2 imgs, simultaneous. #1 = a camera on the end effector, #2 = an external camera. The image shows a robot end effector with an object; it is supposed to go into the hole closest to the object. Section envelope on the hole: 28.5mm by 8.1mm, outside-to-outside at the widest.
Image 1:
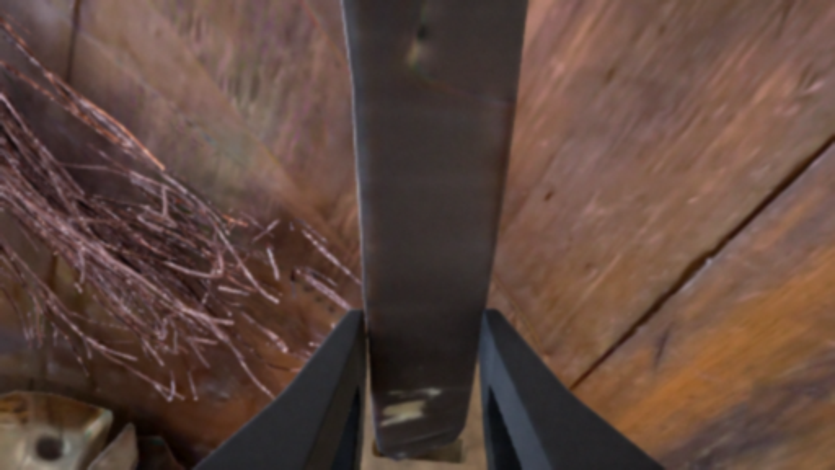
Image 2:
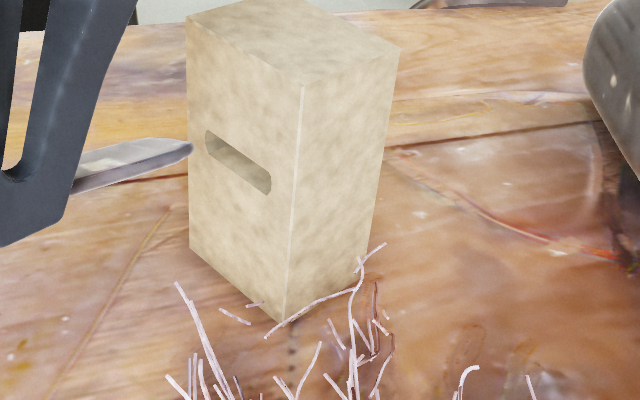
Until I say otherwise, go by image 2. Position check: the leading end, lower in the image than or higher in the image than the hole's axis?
Higher
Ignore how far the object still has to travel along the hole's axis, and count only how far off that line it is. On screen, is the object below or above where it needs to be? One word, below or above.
above
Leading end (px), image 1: (419, 450)
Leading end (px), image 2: (179, 144)
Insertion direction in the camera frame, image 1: [-0.02, 0.81, 0.59]
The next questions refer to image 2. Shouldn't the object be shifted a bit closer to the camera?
No
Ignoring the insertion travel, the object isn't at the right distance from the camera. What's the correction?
Move it farther from the camera.
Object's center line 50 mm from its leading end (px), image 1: (423, 330)
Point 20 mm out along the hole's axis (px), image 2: (176, 188)
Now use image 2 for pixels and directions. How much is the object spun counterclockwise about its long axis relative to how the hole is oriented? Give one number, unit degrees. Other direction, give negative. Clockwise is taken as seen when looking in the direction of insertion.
21
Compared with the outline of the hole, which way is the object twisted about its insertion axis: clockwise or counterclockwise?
It's twisted counterclockwise.
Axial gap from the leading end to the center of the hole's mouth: 19 mm
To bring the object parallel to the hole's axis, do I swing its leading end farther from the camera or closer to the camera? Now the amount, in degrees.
Closer, 4°
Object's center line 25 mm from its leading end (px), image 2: (89, 170)
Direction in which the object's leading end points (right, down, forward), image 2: [0.70, -0.28, 0.66]
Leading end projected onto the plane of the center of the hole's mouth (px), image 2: (237, 121)
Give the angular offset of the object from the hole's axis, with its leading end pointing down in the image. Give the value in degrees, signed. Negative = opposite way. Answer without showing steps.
5
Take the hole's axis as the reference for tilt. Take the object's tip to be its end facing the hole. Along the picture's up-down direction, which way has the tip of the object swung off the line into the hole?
Downward
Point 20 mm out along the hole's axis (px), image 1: (421, 405)
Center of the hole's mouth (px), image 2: (236, 162)
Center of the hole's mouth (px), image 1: (419, 447)
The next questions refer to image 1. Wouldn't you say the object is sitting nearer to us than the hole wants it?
Yes
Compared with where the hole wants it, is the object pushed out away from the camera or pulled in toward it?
Pulled in
